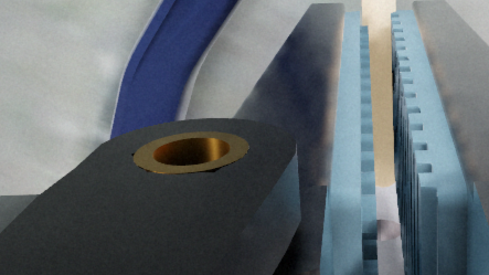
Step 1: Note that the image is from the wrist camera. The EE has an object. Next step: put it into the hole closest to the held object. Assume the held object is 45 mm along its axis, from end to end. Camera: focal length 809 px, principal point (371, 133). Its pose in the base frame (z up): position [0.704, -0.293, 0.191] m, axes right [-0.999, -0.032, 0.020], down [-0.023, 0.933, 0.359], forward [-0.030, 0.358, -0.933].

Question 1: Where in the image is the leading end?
(383, 183)

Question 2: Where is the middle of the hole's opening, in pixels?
(380, 229)

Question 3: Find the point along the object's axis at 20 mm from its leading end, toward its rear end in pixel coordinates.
(379, 45)

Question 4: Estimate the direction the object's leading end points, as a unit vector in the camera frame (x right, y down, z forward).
[0.03, 0.95, 0.30]

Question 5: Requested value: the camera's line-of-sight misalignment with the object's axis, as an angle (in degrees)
69°

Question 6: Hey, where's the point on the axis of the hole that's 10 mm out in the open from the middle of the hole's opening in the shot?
(380, 168)

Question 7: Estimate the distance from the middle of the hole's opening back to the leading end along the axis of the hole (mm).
8.8 mm

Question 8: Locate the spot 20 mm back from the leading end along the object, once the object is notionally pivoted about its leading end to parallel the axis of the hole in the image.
(382, 47)

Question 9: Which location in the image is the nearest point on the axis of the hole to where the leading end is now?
(380, 176)

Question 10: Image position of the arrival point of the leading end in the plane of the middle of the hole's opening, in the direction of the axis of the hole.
(383, 238)

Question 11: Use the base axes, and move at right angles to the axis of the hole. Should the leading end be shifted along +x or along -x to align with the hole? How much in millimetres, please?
+x, 0.3 mm

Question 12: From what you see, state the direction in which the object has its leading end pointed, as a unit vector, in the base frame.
[-0.06, 1.00, 0.07]

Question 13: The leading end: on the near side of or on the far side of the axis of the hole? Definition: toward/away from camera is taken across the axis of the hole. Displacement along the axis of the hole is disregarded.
near side

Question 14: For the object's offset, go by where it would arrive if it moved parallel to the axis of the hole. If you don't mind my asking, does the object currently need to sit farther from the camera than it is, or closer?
farther

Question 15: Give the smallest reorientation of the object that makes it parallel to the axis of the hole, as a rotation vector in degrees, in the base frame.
[-4, 0, -1]

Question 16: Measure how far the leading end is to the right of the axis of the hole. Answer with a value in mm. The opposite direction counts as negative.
0.4

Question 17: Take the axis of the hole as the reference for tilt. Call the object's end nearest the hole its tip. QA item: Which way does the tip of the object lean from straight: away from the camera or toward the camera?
The tip leans 4° toward the camera.
